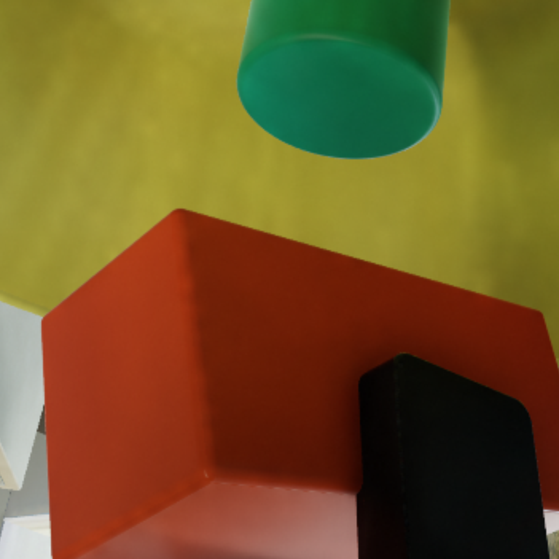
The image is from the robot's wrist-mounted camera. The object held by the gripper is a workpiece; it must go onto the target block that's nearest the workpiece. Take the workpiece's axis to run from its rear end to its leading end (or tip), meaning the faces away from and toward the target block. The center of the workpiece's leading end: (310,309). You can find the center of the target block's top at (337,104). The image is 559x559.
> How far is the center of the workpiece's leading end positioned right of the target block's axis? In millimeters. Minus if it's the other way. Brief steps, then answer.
Leading end at (310,309), target block at (337,104)
Gap along the axis ≈ 29.4 mm
Pushed straight on, it lands at (338,119)
Its miss has a component of 2.9 px right
Scale that way ≈ 7.26 px/mm
Offset = 2.9 / 7.26 = 0.4 mm
=> +0.4

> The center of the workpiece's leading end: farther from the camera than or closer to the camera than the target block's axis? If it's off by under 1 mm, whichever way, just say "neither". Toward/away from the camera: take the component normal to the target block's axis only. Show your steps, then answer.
Leading end at (310,309), target block at (337,104)
Gap along the axis ≈ 29.4 mm
Pushed straight on, it lands at (338,119)
Its miss has a component of 15.1 px farther from the camera
Scale that way ≈ 4.21 px/mm
Offset = 15.1 / 4.21 = 3.6 mm
=> farther

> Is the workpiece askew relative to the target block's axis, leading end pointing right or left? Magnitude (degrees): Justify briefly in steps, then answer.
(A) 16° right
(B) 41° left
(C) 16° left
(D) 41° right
Leading end at (310,309)
20 mm back along its center line: (334,460)
If it were straight, that would be at (287,461)
The difference has a component of 46.7 px right
At about 8.48 px/mm, that's 46.7 / 8.48 = 5.5 mm
Its rear end leans asin(5.5 / 20) = 16° that way, so its leading end points left
=> C

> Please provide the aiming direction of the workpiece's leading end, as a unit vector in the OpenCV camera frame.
[-0.17, -0.86, 0.48]

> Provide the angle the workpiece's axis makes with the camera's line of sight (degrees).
65

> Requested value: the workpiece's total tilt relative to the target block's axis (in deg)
16
